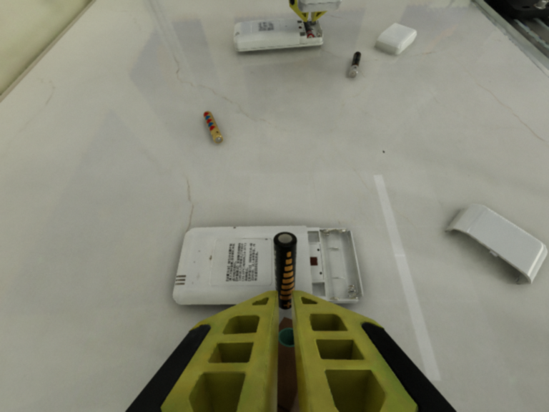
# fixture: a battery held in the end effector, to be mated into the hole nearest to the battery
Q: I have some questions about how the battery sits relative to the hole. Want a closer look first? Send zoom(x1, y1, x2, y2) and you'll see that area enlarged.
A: zoom(200, 210, 340, 350)
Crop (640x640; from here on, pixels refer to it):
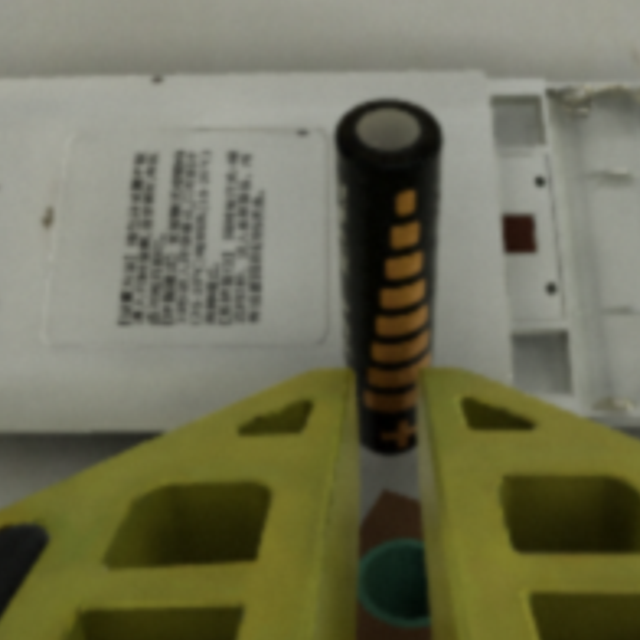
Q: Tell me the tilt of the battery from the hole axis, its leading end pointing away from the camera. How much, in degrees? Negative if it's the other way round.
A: +23
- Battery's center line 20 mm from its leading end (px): (388,307)
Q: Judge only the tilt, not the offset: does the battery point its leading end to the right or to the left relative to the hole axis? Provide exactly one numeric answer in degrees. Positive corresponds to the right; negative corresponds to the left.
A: -1
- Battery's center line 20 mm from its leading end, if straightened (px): (385,260)
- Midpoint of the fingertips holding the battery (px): (388,387)
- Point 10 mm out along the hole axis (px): (407,504)
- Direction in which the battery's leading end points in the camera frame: [0.03, 0.87, 0.50]
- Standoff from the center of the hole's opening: 21 mm
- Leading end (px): (388,421)
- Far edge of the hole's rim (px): (407,545)
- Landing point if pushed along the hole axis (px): (391,580)
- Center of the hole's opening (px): (408,580)
